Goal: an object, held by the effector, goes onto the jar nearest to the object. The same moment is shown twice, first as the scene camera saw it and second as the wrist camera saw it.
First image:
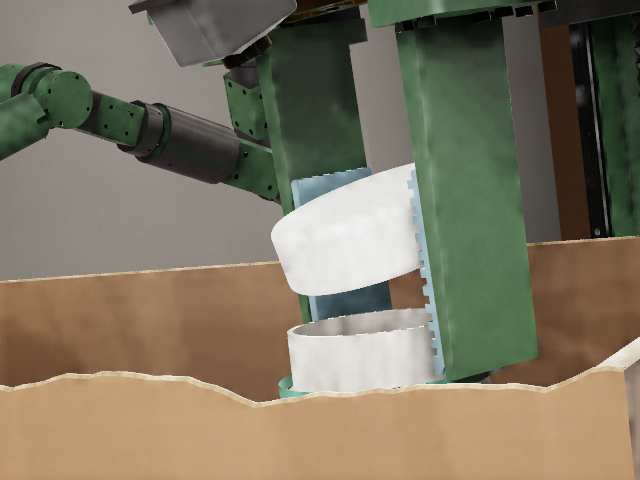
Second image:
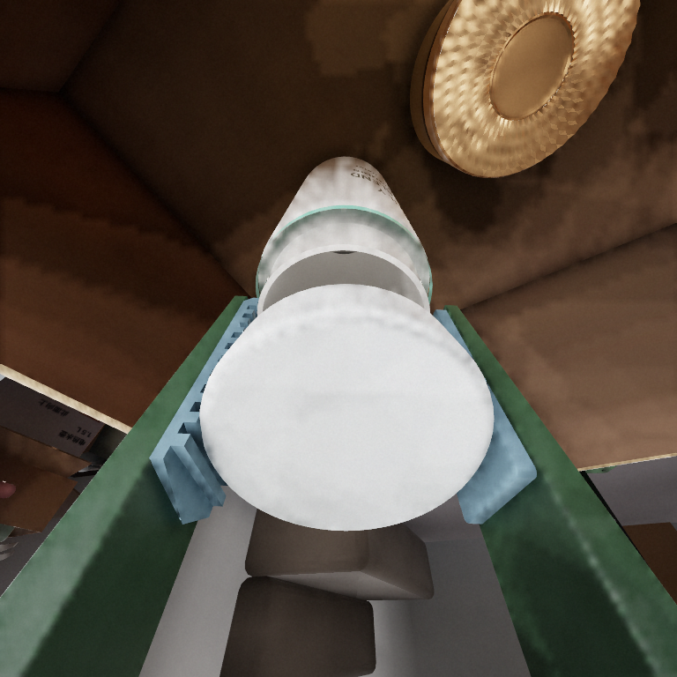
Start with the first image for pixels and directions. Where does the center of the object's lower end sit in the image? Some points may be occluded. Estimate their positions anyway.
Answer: x=390, y=254
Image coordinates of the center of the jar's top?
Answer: x=376, y=321
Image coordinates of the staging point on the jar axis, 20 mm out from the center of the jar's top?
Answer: x=366, y=238
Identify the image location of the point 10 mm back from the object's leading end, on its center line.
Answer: x=376, y=216
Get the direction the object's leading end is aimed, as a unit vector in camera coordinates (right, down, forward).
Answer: [0.34, 0.92, 0.20]
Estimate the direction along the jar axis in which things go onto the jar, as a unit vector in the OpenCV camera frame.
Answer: [0.12, 0.99, 0.06]
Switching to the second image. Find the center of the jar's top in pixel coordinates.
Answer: x=342, y=328
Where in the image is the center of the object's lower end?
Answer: x=344, y=393
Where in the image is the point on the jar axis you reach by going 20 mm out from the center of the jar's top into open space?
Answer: x=342, y=392
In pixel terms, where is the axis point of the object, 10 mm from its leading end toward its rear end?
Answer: x=345, y=425
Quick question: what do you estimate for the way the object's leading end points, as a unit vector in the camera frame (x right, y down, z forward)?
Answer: [0.01, -0.43, 0.90]
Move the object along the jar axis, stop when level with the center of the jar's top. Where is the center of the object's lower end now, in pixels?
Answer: x=344, y=347
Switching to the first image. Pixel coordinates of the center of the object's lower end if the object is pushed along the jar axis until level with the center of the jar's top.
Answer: x=397, y=317
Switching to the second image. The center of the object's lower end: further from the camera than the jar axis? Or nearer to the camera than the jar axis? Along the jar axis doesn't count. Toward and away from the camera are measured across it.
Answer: further
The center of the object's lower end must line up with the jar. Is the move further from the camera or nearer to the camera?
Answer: nearer
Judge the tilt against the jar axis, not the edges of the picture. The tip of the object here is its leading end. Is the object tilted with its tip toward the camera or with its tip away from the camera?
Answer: It's tilted 16° with its tip away from the camera.
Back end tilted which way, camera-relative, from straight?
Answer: Toward the camera.
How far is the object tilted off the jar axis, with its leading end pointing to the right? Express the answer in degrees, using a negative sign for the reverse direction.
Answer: -1
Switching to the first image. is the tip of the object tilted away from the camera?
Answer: yes
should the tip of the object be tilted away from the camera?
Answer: no
